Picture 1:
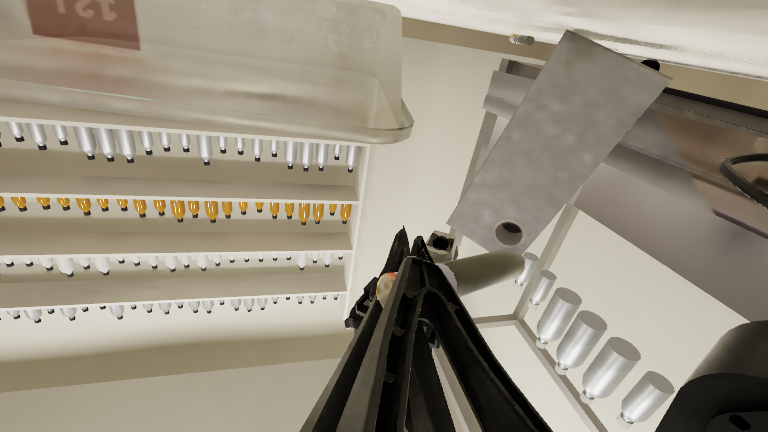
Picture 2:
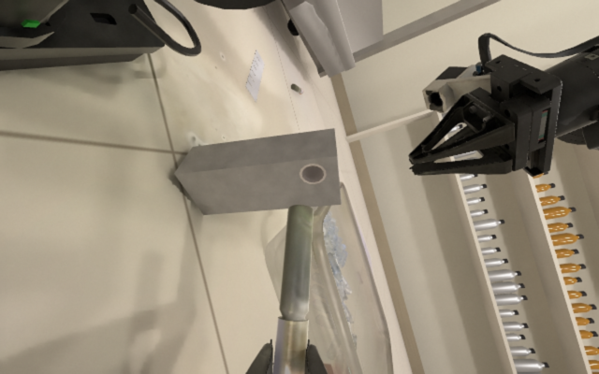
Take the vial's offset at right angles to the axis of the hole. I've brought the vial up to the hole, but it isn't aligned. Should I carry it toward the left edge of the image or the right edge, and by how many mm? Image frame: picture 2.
The right edge, 6.5 mm
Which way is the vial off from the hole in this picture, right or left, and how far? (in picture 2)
Left, 6.5 mm
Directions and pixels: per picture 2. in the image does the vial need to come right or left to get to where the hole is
right
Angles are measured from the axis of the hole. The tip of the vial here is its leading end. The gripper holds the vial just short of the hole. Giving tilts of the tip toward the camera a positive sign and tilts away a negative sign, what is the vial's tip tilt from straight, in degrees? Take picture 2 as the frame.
+25.2°
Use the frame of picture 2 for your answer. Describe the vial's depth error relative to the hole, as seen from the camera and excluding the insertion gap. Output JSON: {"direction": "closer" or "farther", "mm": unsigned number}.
{"direction": "closer", "mm": 4.5}
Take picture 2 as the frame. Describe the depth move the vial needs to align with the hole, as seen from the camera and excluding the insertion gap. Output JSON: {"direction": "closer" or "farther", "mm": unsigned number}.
{"direction": "farther", "mm": 4.5}
